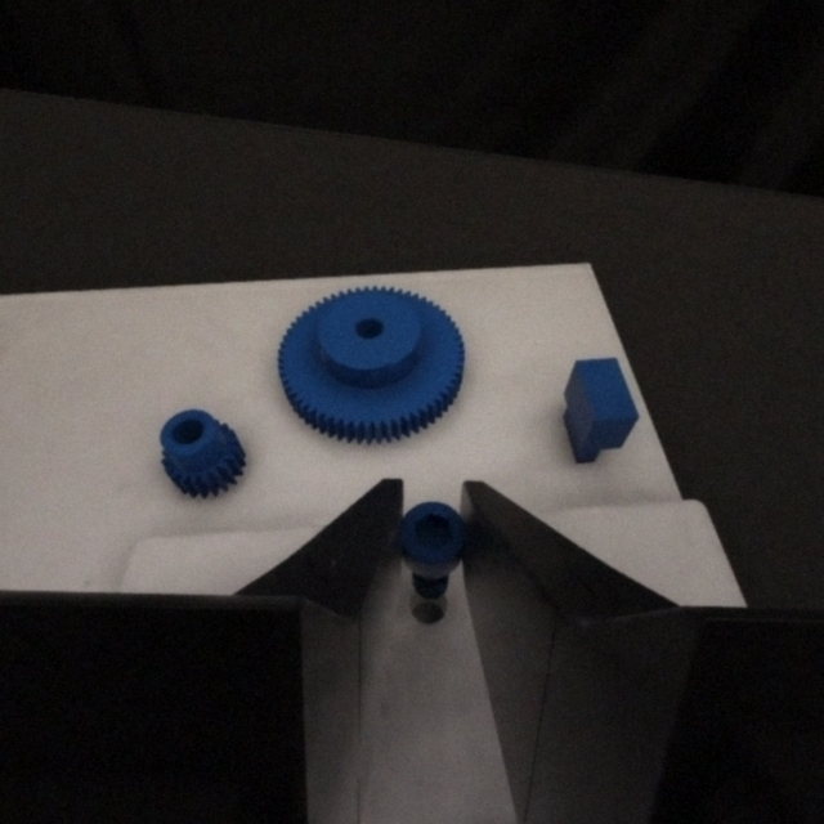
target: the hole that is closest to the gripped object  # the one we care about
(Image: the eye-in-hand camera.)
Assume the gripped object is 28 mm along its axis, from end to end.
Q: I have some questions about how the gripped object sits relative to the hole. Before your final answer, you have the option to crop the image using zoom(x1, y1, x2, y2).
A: zoom(360, 520, 490, 650)
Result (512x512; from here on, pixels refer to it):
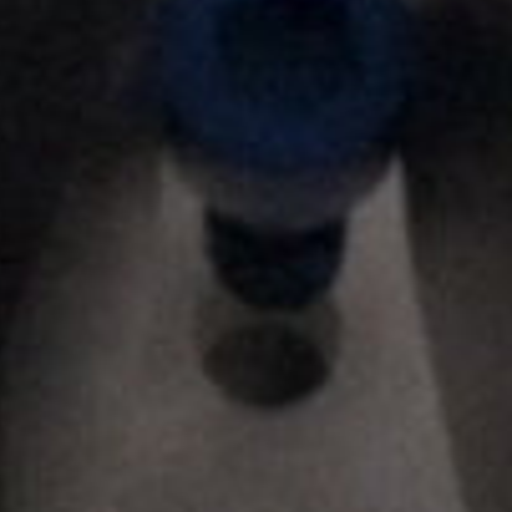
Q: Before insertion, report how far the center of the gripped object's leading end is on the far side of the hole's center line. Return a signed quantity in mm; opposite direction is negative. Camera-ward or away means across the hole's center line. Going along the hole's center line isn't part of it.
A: 2.8
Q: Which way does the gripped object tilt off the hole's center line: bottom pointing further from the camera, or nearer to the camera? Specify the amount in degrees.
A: 1° nearer
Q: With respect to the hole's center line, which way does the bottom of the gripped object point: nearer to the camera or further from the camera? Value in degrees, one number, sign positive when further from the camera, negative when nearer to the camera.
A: -1
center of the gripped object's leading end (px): [275, 242]
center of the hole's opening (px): [266, 330]
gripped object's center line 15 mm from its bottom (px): [279, 146]
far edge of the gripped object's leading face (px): [279, 174]
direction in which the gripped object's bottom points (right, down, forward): [0.01, 0.59, 0.81]
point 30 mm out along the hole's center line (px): [275, 155]
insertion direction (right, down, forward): [0.01, 0.58, 0.82]
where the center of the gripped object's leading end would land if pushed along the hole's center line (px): [273, 285]
